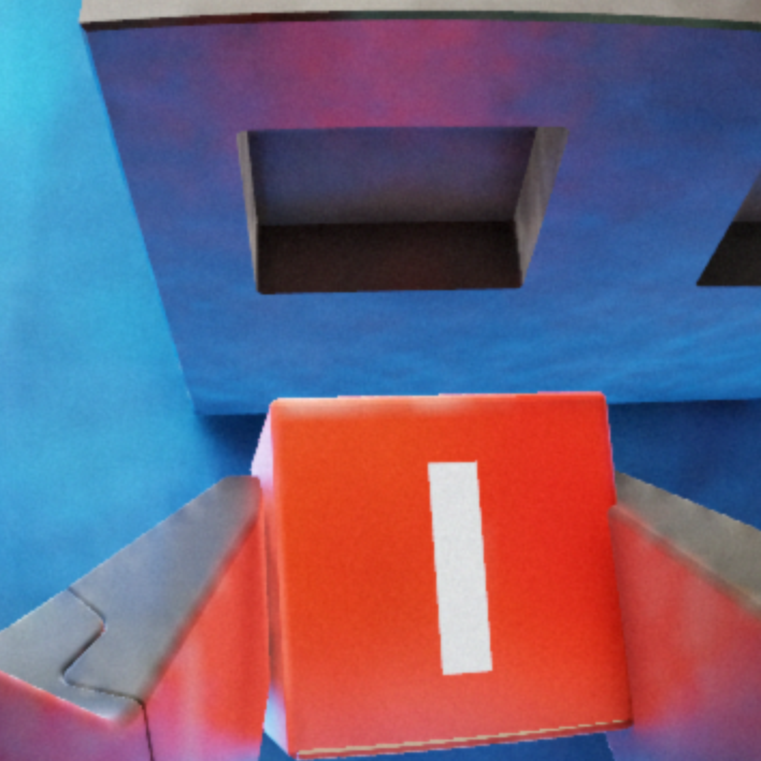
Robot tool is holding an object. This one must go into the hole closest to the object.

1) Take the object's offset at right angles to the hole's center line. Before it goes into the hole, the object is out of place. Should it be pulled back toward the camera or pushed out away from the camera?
Pushed out

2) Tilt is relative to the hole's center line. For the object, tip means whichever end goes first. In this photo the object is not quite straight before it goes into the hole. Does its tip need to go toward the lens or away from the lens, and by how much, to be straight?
Away from the lens, 10°

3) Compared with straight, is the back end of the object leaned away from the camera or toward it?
Away from the camera
